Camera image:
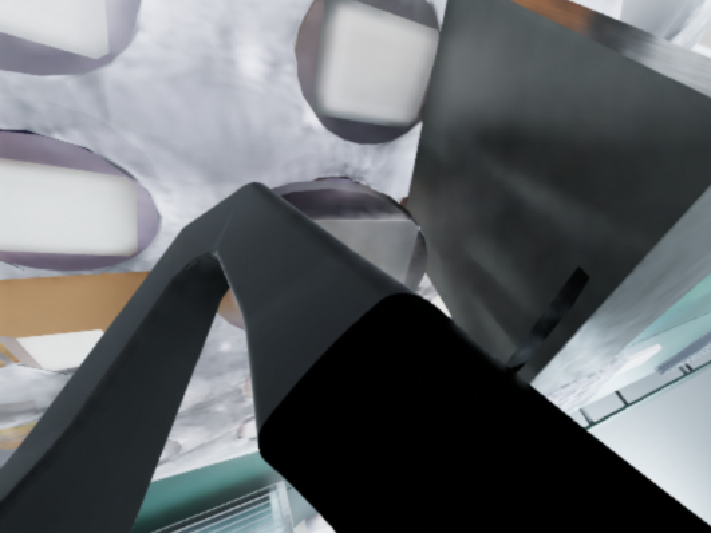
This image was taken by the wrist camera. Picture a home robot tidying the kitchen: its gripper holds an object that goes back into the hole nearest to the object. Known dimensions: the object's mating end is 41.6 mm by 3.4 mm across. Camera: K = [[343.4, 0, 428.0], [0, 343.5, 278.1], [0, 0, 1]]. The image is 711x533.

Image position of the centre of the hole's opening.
(537,335)

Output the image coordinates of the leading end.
(424,266)

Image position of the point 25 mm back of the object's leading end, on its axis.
(303,281)

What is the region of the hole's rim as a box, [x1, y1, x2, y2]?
[501, 266, 587, 380]

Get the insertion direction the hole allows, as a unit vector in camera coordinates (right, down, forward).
[0.89, -0.18, 0.43]

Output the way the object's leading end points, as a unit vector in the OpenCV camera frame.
[0.92, -0.12, 0.38]

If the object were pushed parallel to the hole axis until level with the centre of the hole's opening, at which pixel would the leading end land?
(505,251)

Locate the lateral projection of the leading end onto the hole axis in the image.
(455,362)

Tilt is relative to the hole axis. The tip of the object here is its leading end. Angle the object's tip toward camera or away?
away

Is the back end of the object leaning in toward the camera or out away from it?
away

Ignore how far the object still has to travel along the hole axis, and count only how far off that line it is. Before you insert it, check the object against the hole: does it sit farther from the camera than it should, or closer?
Farther

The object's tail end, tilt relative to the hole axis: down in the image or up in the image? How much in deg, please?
4° up

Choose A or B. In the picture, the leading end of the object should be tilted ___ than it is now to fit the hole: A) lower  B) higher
B
